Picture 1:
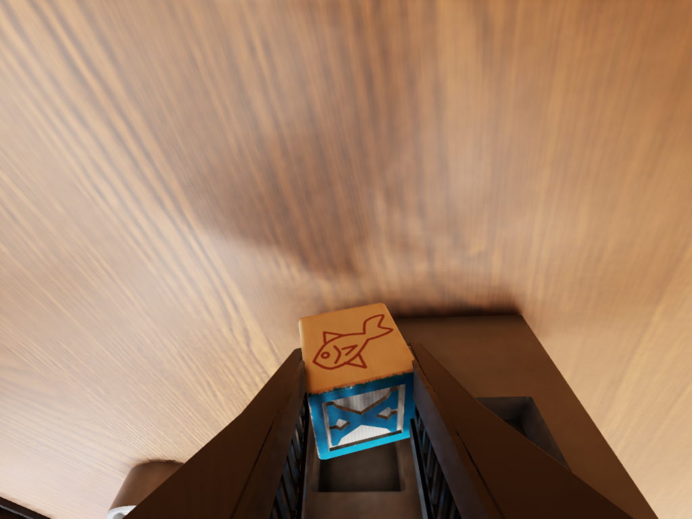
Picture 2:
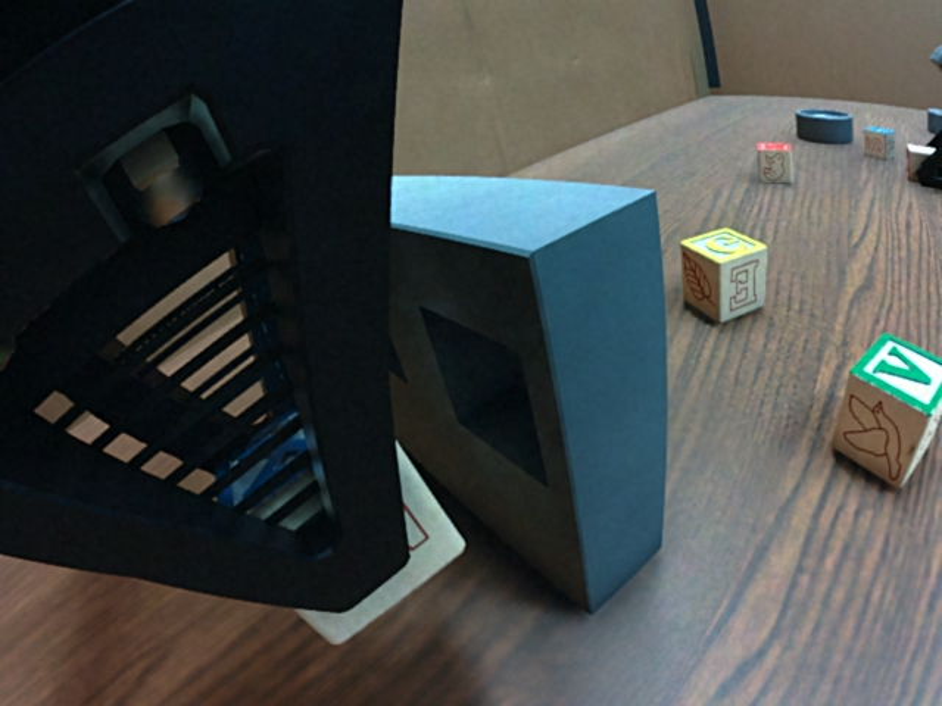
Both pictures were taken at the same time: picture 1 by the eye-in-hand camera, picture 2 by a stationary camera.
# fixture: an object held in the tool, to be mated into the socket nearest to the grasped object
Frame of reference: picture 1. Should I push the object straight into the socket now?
Not yet. Tilt the object's tail end 4.9 deg toward the camera, pivoting on its leading end. Twist it 13.0 deg clockwise, as seen from its tail end. Move the object 0.7 mm left and 2.2 mm toward the camera. Then guide it straight in.
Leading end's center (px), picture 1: (356, 404)
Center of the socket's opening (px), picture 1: (357, 440)
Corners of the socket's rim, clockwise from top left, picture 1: (318, 401), (394, 399), (406, 491), (310, 492)
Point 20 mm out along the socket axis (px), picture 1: (355, 411)
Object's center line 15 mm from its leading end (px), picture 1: (354, 374)
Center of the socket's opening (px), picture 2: (481, 394)
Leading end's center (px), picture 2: (396, 459)
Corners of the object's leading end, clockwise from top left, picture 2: (333, 378), (381, 413), (471, 548), (405, 487)
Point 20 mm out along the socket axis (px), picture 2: (394, 451)
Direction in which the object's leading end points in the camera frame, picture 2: [0.76, -0.54, 0.35]
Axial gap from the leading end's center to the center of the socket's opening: 20.3 mm
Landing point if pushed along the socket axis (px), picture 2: (482, 402)
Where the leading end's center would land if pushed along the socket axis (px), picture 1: (358, 434)
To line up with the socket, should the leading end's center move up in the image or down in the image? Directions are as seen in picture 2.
Up
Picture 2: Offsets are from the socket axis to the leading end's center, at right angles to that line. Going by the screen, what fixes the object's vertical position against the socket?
Bring it higher
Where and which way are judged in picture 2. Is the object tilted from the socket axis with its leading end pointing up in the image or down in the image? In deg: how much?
3.8 deg up
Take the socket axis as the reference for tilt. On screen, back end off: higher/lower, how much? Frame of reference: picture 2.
Lower, 3.8°
